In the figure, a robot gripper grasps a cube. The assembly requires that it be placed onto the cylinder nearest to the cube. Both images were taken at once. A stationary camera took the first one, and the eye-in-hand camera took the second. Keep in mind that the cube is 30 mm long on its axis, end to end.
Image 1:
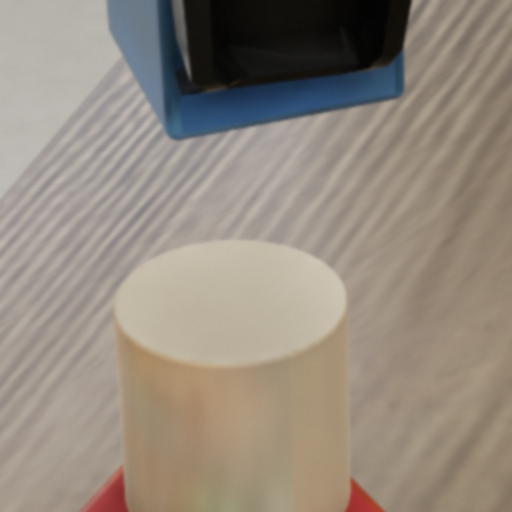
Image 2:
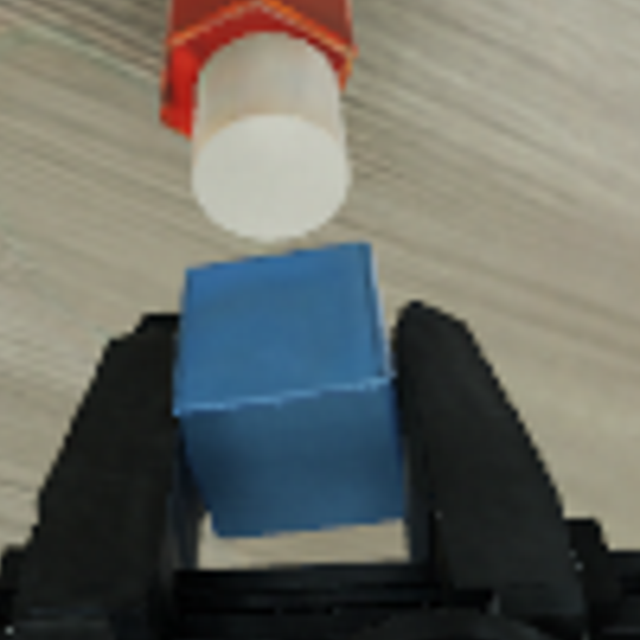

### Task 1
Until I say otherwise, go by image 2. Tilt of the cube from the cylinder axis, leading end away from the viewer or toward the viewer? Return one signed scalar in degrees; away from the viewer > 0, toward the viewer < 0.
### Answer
1

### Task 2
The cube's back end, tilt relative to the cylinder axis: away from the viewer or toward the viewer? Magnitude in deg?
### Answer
1 degree toward

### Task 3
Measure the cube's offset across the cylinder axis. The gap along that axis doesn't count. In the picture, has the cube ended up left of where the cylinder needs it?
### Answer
No

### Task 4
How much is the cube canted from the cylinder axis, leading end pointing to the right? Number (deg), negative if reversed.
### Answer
1

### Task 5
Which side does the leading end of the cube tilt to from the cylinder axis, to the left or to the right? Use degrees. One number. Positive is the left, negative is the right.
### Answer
-1

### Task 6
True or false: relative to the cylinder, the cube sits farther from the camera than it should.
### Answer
True

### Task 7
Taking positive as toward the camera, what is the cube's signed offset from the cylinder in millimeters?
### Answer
-4.2 mm
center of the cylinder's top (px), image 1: (229, 298)
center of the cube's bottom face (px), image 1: (254, 65)
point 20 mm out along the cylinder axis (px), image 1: (223, 156)
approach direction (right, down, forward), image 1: [0.07, 0.83, 0.56]
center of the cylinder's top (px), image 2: (270, 181)
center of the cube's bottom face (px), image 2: (291, 317)
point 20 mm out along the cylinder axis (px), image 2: (273, 254)
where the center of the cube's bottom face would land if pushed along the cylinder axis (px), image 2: (284, 199)
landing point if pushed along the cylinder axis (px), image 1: (261, 284)
